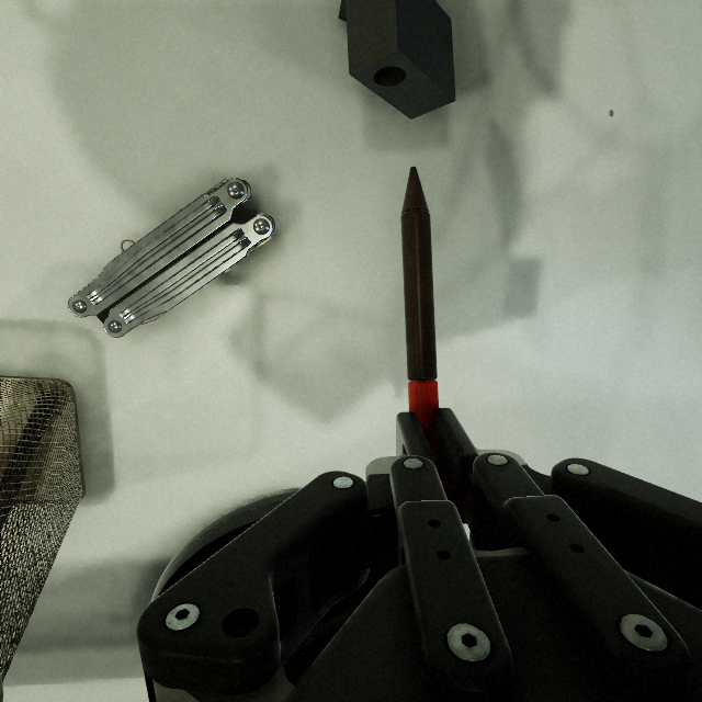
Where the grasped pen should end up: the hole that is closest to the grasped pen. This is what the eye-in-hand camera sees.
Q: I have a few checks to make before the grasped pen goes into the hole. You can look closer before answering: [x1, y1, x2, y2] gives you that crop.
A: [260, 0, 590, 330]
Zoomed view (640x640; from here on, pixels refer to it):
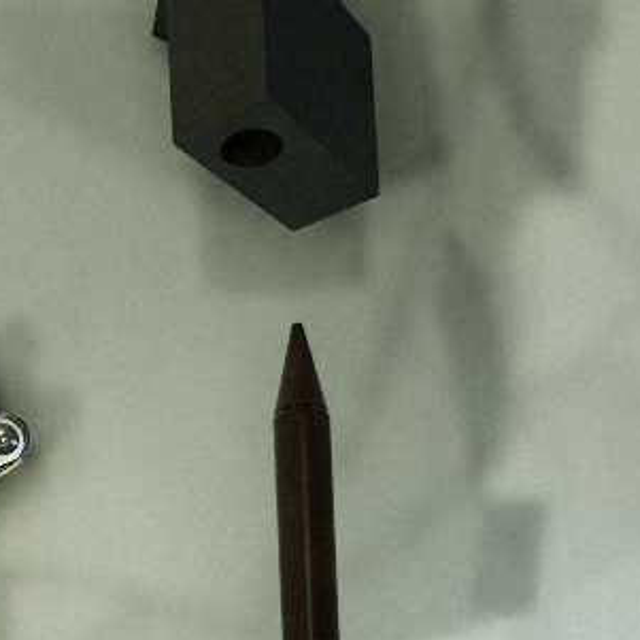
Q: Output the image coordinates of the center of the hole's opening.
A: (251, 148)
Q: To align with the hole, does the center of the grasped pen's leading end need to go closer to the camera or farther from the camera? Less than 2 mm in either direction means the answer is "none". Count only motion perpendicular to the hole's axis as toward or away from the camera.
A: none
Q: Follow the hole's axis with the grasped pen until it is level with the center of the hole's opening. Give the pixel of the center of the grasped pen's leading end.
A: (287, 142)
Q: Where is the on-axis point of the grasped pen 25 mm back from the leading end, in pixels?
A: (303, 461)
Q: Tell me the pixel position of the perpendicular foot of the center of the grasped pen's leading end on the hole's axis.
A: (260, 329)
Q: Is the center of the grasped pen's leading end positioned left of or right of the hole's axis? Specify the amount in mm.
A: 7 mm right
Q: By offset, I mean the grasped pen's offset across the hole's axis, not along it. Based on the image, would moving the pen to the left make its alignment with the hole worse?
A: No
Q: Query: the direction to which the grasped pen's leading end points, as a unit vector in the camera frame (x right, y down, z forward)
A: [-0.04, -1.00, 0.02]
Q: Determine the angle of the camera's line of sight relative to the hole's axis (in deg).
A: 58
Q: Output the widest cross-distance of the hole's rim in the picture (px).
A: 64
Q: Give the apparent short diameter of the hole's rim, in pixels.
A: 38
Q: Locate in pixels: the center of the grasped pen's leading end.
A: (297, 324)
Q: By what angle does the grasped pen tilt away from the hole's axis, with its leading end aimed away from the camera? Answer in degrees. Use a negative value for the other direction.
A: -1
